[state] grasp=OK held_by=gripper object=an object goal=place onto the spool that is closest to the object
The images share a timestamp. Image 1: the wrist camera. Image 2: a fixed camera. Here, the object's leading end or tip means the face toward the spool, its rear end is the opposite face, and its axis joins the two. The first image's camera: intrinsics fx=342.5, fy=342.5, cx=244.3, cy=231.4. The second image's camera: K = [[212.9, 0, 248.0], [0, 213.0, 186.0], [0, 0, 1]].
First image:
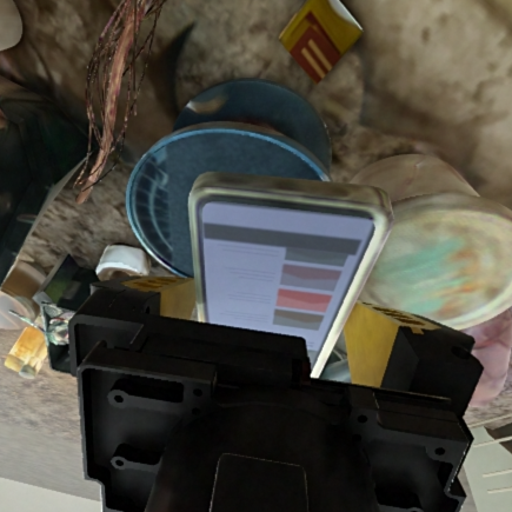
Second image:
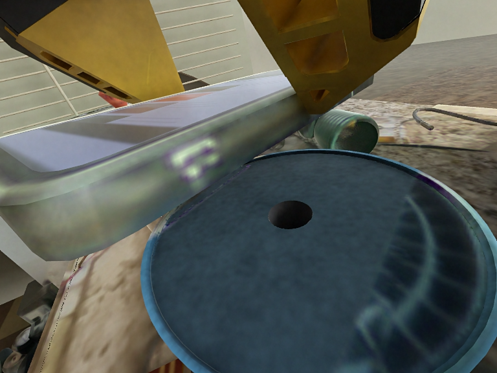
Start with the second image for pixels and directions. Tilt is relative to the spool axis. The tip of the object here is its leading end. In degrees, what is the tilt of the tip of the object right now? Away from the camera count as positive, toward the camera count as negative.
-3°
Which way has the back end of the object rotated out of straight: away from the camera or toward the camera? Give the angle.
Away from the camera, 3°
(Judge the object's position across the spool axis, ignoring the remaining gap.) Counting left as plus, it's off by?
13.1 mm
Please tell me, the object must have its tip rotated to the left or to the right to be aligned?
To the right.
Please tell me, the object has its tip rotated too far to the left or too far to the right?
Too far to the left.
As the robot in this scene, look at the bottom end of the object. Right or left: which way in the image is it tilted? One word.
left
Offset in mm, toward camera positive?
-29.0 mm
